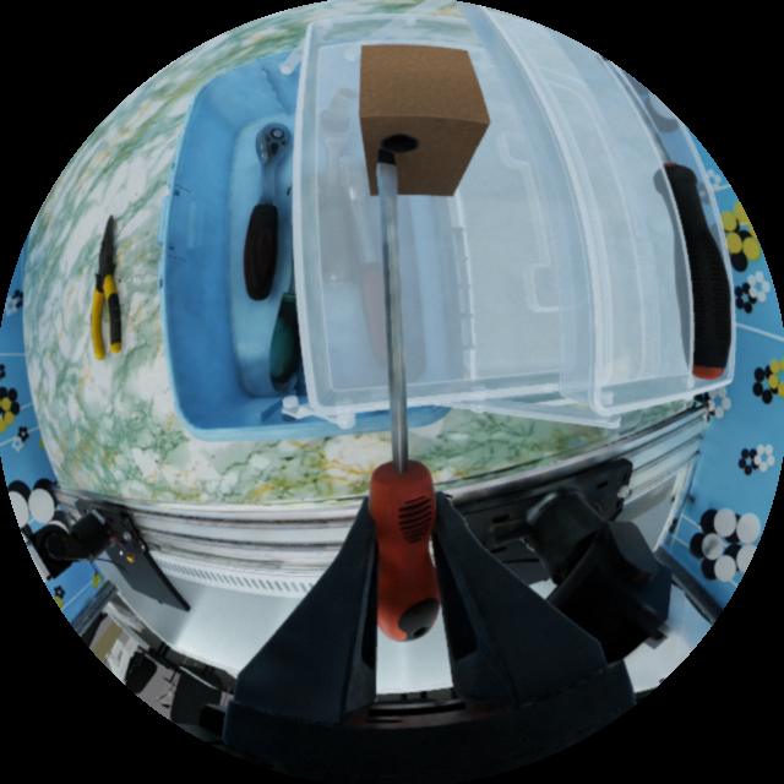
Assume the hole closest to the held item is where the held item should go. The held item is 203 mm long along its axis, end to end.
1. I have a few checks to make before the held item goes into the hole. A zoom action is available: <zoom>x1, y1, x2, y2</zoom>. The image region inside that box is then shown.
<zoom>310, 80, 440, 210</zoom>
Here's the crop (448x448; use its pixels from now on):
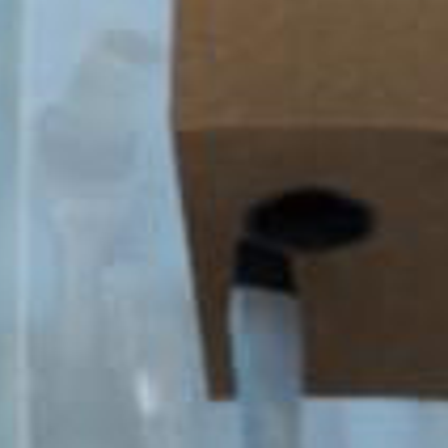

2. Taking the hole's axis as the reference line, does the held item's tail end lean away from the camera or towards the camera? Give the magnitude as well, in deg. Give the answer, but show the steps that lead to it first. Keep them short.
If it were straight, the held item would be seen about 52° from end-on
It's seen about 53° from end-on
Its tail end leans 53 - 52 = 1° away from the camera, so its leading end points towards the camera
=> away, 1°

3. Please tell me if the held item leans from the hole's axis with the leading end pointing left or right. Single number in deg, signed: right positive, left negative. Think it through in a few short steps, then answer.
Leading end at [261, 246]
10 mm back along its center line: [266, 330]
If it were straight, that would be at [265, 329]
The difference has a component of 1.0 px right
At about 11.72 px/mm, that's 1.0 / 11.72 = 0.1 mm
Its tail end leans asin(0.1 / 10) = 1° that way, so its leading end points left
=> -1

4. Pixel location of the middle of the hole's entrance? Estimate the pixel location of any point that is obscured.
[311, 223]

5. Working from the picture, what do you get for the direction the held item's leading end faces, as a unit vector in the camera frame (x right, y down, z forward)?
[-0.04, -0.97, -0.23]

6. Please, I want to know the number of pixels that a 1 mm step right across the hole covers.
11.2

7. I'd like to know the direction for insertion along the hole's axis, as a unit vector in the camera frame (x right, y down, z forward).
[-0.04, -0.98, -0.22]

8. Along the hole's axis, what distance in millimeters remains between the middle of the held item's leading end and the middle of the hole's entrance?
2.7 mm

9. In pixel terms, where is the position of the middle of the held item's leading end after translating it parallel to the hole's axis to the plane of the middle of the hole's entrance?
[260, 226]

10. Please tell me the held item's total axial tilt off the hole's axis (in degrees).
1°
